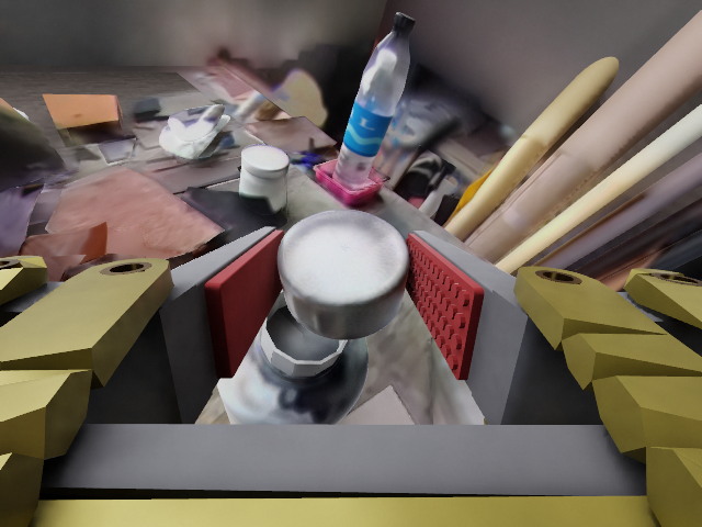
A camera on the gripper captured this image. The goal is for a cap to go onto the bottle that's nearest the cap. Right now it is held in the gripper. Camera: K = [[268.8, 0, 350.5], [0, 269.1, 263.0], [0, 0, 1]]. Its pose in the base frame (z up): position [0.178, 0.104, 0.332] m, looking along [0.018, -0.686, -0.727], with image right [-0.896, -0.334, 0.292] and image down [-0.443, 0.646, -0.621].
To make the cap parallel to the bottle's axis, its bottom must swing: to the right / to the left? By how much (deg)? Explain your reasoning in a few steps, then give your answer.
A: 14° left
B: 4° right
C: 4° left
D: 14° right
Bottom at [344, 285]
20 mm back along its center line: [345, 252]
If it were straight, that would be at [359, 254]
The difference has a component of 14.0 px to the left
At about 2.81 px/mm, that's 14.0 / 2.81 = 5.0 mm
Its upper end leans asin(5.0 / 20) = 14° that way, so its bottom points to the right
So: A

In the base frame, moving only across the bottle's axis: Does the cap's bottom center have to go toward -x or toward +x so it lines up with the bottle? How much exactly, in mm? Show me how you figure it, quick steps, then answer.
Move to the right ≈ -8.2 mm, along [-1.00, -0.07, 0.00]
Move further from the camera ≈ -5.4 mm, along [0.07, -1.00, 0.00]
x: -8.2 × -1.0 + -5.4 × 0.07 = 7.8 mm
So: +x, 7.8 mm

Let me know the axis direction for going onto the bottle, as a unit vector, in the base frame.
[0.00, 0.00, -1.00]

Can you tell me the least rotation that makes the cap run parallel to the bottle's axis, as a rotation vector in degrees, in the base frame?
[5, -14, 0]

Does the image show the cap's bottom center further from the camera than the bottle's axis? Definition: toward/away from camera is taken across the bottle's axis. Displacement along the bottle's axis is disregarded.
yes

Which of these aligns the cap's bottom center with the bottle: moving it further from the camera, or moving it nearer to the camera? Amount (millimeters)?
nearer, 5.4 mm
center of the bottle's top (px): [308, 320]
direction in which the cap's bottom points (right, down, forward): [-0.03, 0.65, 0.76]
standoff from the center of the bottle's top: 28.1 mm
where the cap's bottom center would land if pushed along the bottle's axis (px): [328, 317]
